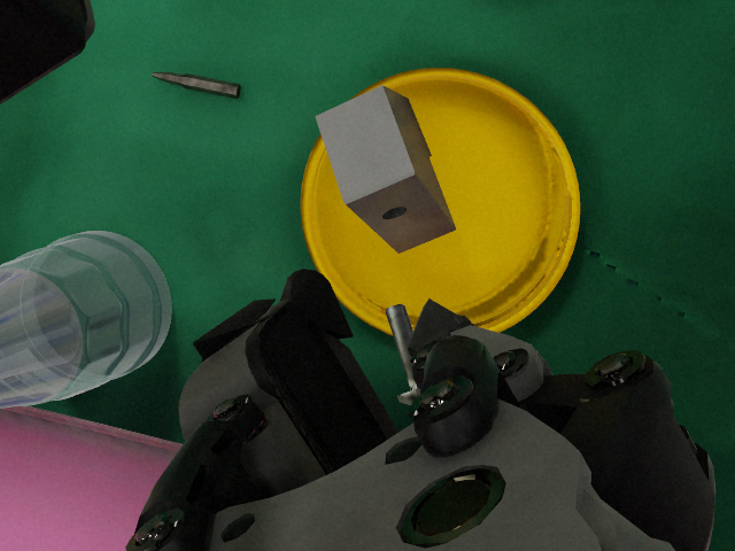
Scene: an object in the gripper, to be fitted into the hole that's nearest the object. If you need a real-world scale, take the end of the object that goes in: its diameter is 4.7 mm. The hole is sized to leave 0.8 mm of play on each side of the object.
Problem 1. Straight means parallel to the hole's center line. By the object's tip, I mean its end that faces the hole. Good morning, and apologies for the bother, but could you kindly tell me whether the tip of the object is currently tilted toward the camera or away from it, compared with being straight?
Toward

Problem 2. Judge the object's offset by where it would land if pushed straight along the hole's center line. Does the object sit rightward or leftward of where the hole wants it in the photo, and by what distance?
Leftward, 7.4 mm

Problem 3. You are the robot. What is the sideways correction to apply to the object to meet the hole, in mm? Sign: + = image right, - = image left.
+7.4 mm

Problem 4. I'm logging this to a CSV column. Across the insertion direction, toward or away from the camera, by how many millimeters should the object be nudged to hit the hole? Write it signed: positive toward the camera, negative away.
-2.6

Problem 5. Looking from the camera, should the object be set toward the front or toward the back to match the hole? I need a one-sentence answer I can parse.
It should be set toward the back.

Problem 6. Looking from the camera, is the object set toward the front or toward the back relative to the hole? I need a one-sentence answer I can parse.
It is set toward the front.
